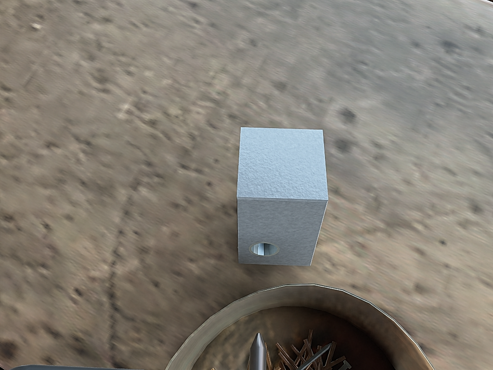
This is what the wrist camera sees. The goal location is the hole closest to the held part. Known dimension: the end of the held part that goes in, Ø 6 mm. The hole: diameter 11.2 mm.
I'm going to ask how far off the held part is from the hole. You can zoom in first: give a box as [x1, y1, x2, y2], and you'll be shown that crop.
[150, 120, 400, 370]
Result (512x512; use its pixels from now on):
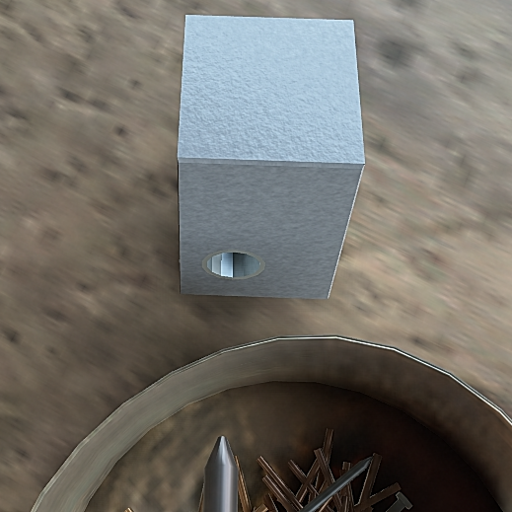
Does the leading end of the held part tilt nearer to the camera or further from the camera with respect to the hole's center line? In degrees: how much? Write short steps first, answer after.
If it were straight, the held part would be seen about 72° from end-on
It's seen about 71° from end-on
Its tail end leans 72 - 71 = 1° nearer to the camera, so its leading end points further from the camera
=> 1° further
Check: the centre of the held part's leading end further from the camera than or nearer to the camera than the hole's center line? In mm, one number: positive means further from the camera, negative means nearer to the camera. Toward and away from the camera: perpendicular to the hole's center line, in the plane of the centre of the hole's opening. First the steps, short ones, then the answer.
Leading end at [222, 437], hole at [233, 265]
Gap along the axis ≈ 40.0 mm
Pushed straight in, it lands at [226, 239]
Its miss has a component of 25.3 px nearer to the camera
Scale that way ≈ 2.34 px/mm
Offset = 25.3 / 2.34 = 10.8 mm
=> -10.8
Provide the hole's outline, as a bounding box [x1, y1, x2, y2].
[207, 252, 259, 277]
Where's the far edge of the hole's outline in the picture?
[233, 277]
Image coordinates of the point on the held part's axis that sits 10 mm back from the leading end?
[220, 496]
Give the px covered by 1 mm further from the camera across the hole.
2.2
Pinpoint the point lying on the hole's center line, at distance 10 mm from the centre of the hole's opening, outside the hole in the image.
[232, 308]
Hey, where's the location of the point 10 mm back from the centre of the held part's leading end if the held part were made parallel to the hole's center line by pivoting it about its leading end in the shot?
[221, 496]
